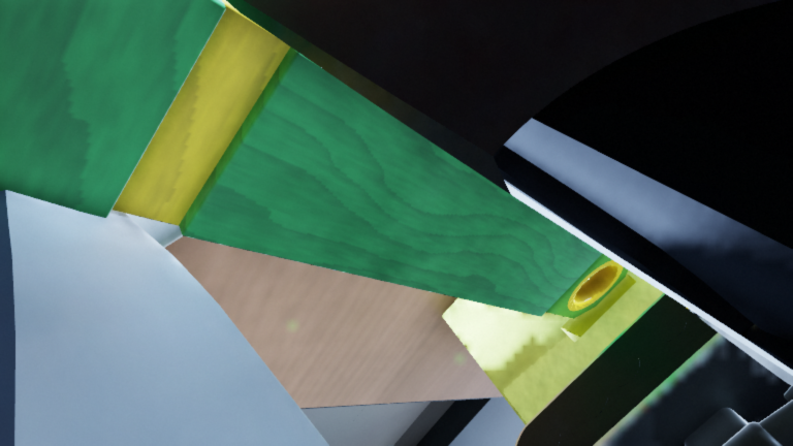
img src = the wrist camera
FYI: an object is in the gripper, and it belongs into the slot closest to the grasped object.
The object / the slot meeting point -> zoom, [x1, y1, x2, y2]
[440, 100, 730, 390]
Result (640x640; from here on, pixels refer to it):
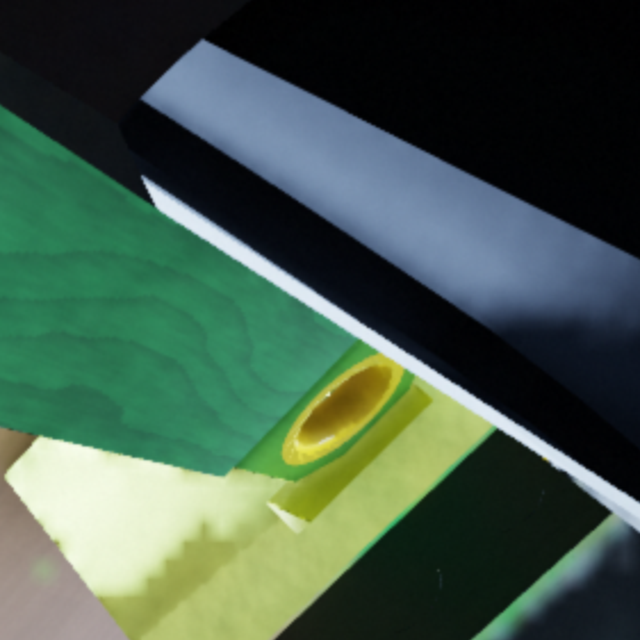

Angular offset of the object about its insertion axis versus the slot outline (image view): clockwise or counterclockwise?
clockwise

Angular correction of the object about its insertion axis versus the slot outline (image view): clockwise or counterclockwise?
counterclockwise

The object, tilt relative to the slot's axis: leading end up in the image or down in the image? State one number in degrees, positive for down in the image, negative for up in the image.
-4

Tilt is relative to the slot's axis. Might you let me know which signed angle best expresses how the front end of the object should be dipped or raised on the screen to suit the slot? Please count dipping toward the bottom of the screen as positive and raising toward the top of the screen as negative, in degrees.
+4°

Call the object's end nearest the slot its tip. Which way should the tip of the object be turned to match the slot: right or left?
Left

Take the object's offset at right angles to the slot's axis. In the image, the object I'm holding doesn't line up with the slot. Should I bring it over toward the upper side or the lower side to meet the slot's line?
lower

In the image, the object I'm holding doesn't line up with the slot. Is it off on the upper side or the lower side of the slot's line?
upper

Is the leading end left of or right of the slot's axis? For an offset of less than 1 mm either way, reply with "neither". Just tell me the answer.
right

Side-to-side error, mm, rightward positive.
4.0 mm
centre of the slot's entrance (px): [347, 452]
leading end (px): [361, 409]
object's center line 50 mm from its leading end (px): [218, 349]
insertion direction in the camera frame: [0.61, 0.31, 0.73]
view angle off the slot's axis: 20 deg
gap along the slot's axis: 3.4 mm
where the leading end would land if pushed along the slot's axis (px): [368, 414]
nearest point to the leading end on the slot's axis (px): [340, 448]
